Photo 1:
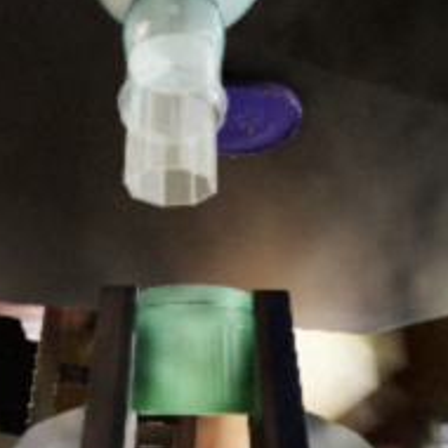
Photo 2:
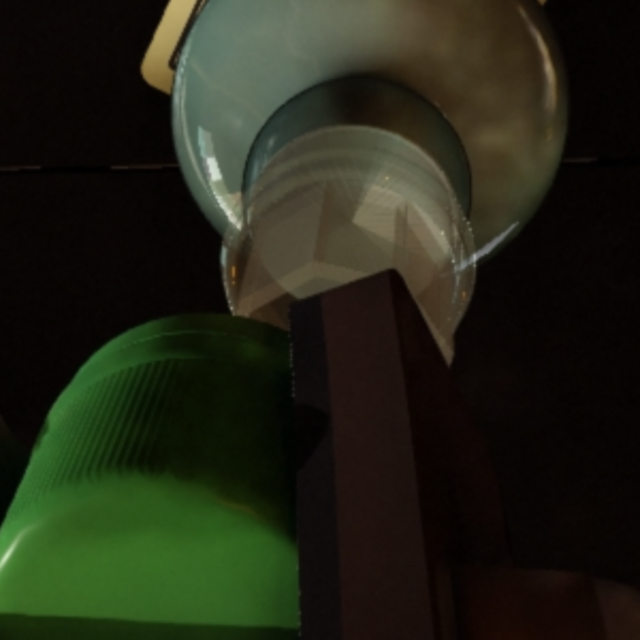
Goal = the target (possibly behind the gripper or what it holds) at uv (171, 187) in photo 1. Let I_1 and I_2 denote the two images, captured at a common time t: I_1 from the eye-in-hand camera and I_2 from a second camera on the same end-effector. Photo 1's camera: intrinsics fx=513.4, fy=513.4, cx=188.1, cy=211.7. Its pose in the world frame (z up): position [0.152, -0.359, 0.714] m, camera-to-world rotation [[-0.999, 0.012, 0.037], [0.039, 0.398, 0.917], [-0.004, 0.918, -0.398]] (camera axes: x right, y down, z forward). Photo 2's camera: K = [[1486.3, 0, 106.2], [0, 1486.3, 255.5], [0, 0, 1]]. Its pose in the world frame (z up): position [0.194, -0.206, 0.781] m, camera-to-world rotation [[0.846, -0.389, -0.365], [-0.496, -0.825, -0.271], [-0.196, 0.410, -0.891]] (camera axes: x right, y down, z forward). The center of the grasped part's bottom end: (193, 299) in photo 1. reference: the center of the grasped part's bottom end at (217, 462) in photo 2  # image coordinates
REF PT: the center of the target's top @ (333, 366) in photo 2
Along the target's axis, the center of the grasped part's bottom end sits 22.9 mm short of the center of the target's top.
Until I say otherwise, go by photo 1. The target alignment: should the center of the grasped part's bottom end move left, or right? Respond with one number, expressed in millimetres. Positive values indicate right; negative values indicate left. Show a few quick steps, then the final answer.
Leading end at (193, 299), target at (171, 187)
Gap along the axis ≈ 22.9 mm
Pushed straight on, it lands at (193, 200)
Its miss has a component of 22.3 px right
Scale that way ≈ 4.48 px/mm
Offset = 22.3 / 4.48 = 5.0 mm
Answer: -5.0
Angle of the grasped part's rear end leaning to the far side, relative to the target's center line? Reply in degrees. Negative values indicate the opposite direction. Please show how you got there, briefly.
If it were straight, the grasped part would be seen about 76° from end-on
It's seen about 77° from end-on
Its rear end leans 77 - 76 = 1° to the far side, so its leading end points to the near side
Answer: 1
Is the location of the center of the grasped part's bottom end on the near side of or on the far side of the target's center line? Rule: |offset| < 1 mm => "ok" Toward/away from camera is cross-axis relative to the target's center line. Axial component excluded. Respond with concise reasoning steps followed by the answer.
Photo 1: leading end at (193, 299), target at (171, 187)
Photo 2: leading end at (217, 462), target at (333, 366)
Let g be the gap along the axis, d the offset away from photo 1's camera, and s the offset to the right in photo 1
s ≈ 5.0 mm
In photo 1 it looks 23.4 mm out along the axis: 0.9 g + 0.44 d - 0.01 s = 23.4
In photo 2 it looks 8.1 mm out along the axis: 0.48 g - 0.76 d + 0.44 s = 8.1
Solving: g = 22.8 mm, d = 6.6 mm
Answer: Far side
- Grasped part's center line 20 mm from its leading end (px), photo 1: (192, 399)
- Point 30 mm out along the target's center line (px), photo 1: (168, 326)
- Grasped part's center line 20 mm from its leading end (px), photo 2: (176, 629)
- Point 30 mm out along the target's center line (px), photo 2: (308, 570)
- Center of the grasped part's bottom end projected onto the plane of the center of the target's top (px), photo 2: (251, 323)
